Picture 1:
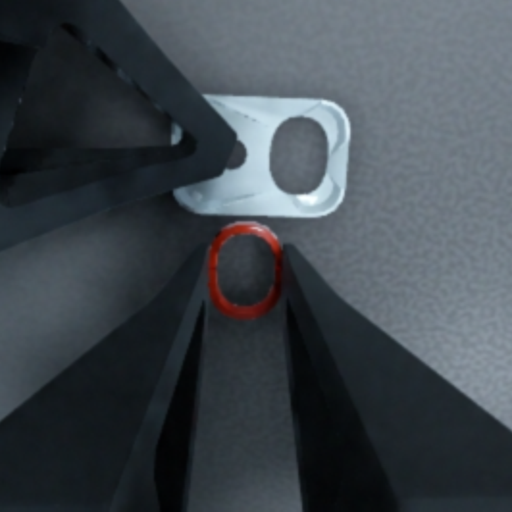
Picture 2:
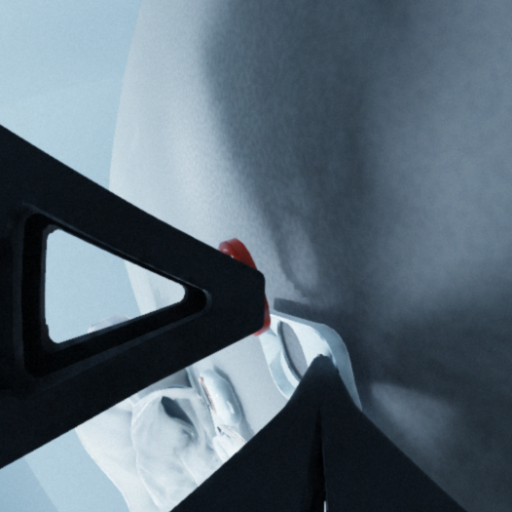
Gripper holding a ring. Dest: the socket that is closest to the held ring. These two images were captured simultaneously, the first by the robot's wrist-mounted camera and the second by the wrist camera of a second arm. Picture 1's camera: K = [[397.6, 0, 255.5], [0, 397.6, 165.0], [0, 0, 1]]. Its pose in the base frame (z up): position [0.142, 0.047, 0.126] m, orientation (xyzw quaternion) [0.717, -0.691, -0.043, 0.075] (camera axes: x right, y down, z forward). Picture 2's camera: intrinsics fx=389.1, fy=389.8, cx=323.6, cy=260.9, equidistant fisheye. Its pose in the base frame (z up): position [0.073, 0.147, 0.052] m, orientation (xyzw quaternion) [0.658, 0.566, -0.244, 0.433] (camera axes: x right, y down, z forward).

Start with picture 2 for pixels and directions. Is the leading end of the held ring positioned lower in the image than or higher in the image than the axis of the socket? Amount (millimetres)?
higher, 28.7 mm
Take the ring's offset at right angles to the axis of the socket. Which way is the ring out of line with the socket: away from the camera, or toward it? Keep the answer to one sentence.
It is out of line toward the camera.
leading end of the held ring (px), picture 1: (245, 268)
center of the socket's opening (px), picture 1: (260, 157)
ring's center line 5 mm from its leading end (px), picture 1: (245, 275)
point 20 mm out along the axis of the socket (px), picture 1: (264, 169)
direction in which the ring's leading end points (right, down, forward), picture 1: [-0.04, -0.15, 0.99]
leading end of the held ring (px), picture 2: (248, 285)
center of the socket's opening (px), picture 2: (297, 368)
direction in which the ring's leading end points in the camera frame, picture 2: [0.80, -0.31, 0.51]
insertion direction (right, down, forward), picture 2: [0.81, -0.29, 0.51]
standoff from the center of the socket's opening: 8.9 mm
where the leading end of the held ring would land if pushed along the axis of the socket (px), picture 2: (275, 275)
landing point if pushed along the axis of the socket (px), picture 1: (244, 256)
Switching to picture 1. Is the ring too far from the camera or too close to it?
Too far from the camera, by 30.6 mm.
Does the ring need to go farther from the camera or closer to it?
Closer to the camera, by 30.6 mm.
